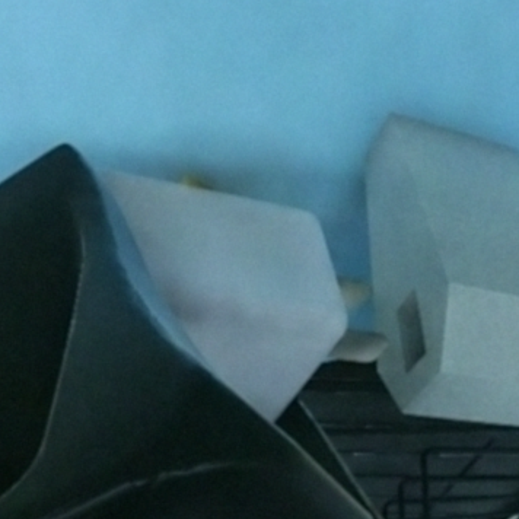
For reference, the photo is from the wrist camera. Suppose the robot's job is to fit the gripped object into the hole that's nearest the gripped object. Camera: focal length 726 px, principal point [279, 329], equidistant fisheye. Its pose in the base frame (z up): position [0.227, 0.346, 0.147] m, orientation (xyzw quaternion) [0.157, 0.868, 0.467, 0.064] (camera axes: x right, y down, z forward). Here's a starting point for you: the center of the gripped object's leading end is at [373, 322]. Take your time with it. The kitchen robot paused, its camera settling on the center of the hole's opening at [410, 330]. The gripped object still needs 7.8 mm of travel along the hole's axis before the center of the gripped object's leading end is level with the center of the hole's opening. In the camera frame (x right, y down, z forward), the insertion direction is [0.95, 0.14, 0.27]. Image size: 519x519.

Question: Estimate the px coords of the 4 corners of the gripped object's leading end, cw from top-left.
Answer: [373, 282], [393, 340], [373, 363], [355, 305]
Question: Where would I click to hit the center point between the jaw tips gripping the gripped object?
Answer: [142, 315]
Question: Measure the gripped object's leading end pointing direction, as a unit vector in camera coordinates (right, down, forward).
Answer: [0.89, 0.13, 0.43]
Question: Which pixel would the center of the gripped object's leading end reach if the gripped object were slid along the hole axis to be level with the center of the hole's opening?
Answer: [409, 328]
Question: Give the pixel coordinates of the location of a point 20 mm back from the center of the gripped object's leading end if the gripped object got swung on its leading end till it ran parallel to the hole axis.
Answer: [273, 306]
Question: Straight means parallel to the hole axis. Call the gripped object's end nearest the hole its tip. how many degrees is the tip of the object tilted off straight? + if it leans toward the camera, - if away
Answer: -9°
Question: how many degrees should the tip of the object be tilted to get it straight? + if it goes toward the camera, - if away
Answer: +9°
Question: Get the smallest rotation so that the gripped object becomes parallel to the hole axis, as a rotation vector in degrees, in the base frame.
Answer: [4, 5, 7]
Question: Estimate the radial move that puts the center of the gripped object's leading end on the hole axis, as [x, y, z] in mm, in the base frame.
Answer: [-0.1, -0.1, 0.8]
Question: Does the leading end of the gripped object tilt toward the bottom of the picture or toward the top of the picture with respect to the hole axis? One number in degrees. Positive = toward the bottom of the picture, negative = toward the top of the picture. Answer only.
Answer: 0
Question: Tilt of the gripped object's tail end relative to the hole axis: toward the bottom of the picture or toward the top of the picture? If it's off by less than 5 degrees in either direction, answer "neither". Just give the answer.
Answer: neither
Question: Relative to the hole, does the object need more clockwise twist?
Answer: Yes.
